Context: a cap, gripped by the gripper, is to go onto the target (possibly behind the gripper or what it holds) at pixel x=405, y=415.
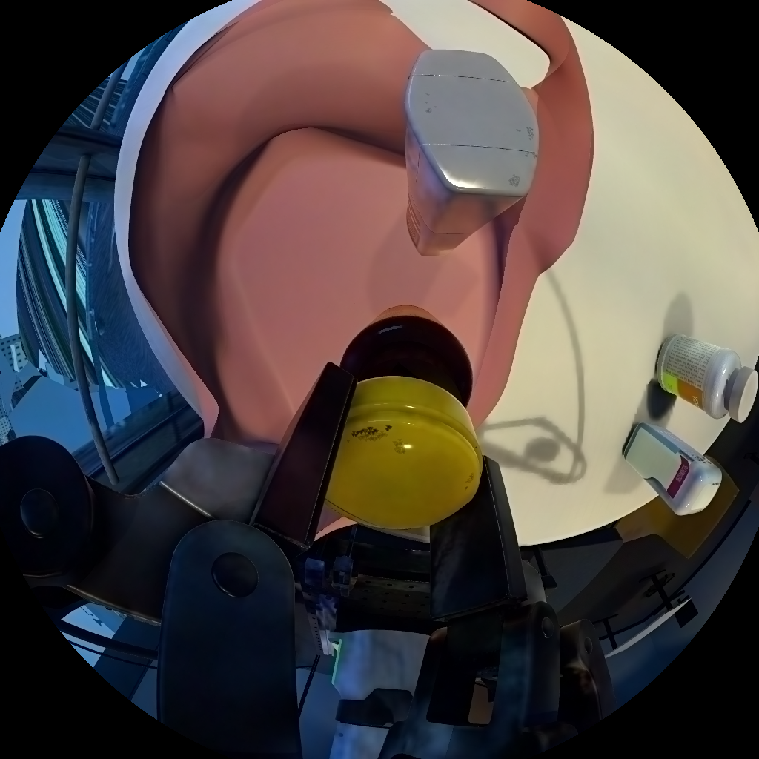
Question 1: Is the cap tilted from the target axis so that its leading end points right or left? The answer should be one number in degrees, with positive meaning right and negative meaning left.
0
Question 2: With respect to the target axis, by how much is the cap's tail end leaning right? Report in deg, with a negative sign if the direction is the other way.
0
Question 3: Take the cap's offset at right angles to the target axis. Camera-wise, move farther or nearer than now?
Nearer
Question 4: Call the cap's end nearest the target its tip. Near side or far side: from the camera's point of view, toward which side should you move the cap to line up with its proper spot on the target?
Near side
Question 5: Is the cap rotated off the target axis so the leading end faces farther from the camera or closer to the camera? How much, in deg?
Closer, 13°
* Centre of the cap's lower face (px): (395,443)
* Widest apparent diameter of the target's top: 117 px
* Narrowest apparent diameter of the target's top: 105 px
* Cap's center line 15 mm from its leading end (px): (391,490)
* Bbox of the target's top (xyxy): [346, 358, 463, 463]
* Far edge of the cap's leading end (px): (393,490)
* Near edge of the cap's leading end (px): (398,375)
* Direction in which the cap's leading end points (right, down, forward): [0.10, -0.51, 0.86]
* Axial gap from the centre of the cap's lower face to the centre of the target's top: 6.2 mm
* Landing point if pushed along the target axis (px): (396,432)
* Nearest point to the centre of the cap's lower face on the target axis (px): (404,426)
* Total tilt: 13°
